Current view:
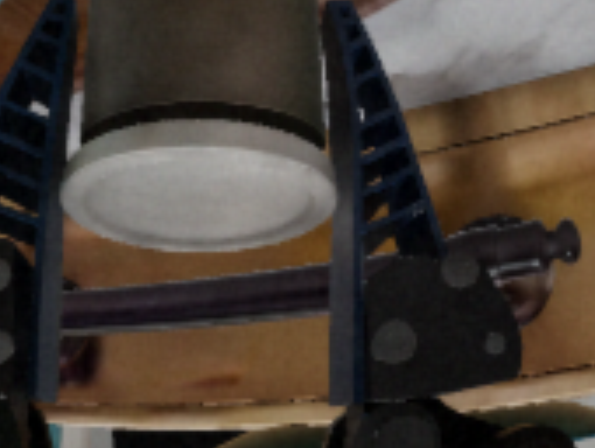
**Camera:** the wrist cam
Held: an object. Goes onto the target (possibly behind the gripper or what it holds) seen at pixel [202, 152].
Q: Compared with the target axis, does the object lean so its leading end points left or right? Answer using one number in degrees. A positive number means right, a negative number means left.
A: 0

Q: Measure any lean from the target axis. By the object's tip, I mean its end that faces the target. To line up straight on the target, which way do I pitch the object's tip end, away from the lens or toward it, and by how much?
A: Toward the lens, 5°

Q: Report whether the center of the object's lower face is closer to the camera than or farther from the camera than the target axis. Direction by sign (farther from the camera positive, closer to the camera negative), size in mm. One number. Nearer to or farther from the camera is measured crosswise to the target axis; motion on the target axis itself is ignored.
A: 0.2

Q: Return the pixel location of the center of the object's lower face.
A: (199,180)

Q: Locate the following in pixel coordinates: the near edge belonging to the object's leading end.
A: (199,116)

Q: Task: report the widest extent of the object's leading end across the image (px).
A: 271 px

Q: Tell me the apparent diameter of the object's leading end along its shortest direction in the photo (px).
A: 109 px

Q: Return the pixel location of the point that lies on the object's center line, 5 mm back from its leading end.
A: (198,210)

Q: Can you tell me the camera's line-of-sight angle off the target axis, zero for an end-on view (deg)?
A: 70 degrees

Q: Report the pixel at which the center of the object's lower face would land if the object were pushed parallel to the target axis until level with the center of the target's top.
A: (199,152)
